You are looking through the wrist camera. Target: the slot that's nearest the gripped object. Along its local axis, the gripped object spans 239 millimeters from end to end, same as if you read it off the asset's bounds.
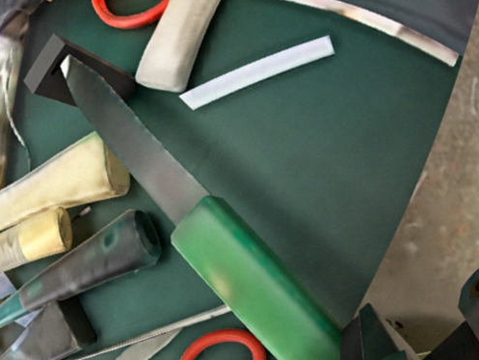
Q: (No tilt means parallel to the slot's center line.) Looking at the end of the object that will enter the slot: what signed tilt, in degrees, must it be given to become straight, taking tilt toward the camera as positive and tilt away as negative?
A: 3°
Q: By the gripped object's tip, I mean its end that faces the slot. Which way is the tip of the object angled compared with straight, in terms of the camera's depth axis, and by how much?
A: Away from the camera, 3°
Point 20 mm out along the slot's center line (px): (72, 81)
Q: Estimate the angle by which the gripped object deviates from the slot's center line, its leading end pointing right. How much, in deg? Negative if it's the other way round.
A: 1
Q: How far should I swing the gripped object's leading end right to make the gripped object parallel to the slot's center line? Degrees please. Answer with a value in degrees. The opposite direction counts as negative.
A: -1
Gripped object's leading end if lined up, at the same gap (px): (59, 67)
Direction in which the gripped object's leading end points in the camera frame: [-0.68, -0.71, 0.18]
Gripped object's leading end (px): (65, 60)
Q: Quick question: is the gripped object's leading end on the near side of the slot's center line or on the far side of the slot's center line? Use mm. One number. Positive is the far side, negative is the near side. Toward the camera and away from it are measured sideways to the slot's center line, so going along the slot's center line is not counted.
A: -1
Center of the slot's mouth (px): (57, 65)
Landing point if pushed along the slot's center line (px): (63, 58)
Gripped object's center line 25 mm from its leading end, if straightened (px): (84, 80)
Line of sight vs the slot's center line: 37 degrees
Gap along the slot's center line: 3 mm
